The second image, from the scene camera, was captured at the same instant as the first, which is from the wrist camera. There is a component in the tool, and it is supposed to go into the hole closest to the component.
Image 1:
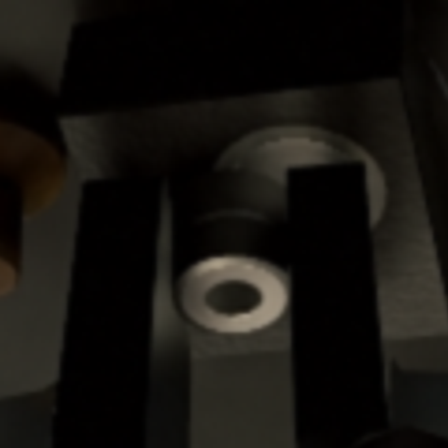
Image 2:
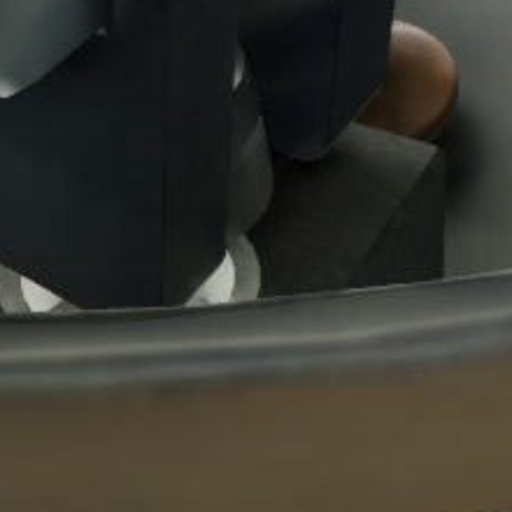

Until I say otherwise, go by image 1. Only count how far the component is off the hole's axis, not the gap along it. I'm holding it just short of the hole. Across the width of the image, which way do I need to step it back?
To the right.

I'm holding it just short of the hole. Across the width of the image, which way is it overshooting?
To the left.

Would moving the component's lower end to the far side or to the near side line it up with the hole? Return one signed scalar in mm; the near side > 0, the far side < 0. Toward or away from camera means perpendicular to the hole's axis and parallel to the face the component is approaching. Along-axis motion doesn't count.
0.6

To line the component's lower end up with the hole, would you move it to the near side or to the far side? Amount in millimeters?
Near side, 0.6 mm

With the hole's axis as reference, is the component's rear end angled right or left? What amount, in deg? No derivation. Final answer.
Right, 5°

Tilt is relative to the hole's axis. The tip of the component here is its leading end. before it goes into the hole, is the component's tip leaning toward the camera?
yes
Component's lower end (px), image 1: x=233, y=209
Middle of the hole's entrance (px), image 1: x=297, y=192
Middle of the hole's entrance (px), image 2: x=126, y=275
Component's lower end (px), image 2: x=181, y=196
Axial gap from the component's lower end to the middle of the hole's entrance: 2.4 mm
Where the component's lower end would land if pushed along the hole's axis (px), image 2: x=182, y=225
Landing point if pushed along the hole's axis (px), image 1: x=235, y=191

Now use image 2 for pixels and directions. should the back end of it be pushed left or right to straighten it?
right

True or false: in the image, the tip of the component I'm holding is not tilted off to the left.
True
